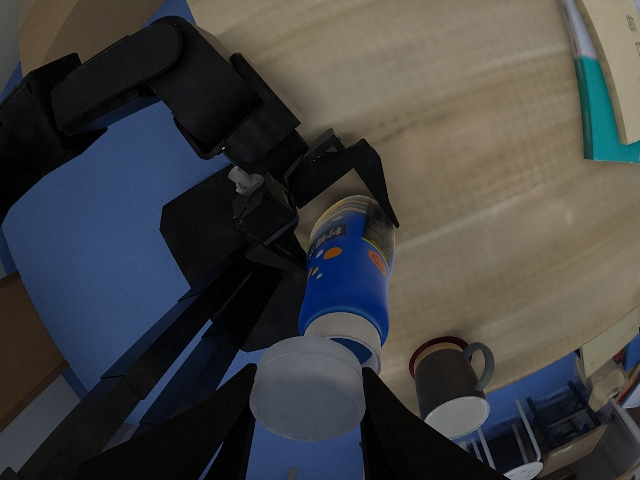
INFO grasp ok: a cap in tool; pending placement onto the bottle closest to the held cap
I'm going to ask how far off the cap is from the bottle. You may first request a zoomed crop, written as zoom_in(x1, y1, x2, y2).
zoom_in(210, 200, 470, 460)
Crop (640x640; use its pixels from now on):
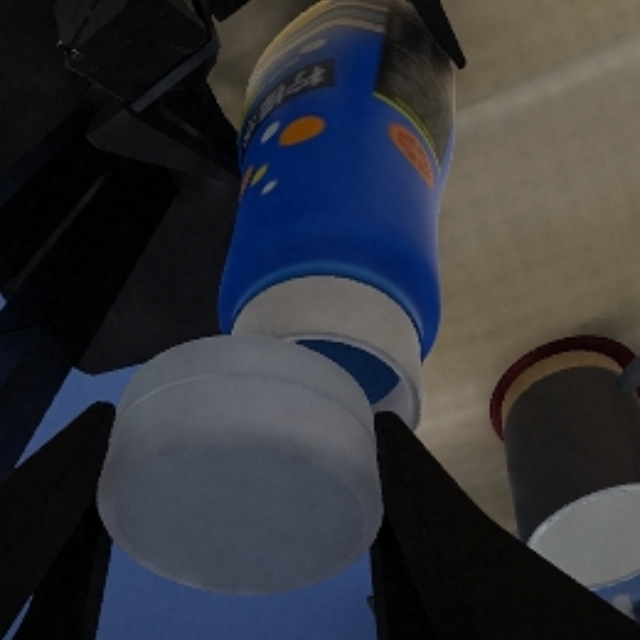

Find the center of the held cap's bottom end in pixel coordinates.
(245, 430)

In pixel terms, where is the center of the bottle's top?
(317, 411)

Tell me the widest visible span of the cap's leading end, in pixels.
255

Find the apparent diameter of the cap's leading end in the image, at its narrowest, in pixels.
175

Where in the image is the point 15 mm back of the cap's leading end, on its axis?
(240, 500)

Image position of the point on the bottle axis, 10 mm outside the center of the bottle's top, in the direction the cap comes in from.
(312, 453)

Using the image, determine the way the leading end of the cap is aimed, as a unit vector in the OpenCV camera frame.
[0.02, -0.31, 0.95]

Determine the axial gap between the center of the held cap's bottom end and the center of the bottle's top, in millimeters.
5.3

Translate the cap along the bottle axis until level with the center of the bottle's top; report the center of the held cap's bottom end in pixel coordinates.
(250, 409)

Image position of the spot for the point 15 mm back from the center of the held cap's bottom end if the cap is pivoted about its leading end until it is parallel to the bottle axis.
(228, 499)

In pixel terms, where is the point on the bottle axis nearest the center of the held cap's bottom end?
(315, 432)

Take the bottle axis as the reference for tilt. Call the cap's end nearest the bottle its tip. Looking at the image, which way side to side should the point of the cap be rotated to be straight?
Right

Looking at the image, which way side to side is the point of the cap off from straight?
Left

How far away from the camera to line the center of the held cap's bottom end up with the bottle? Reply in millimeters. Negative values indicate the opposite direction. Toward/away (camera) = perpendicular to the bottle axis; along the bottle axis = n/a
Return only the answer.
-2.2

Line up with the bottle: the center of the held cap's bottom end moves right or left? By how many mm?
11.0 mm right
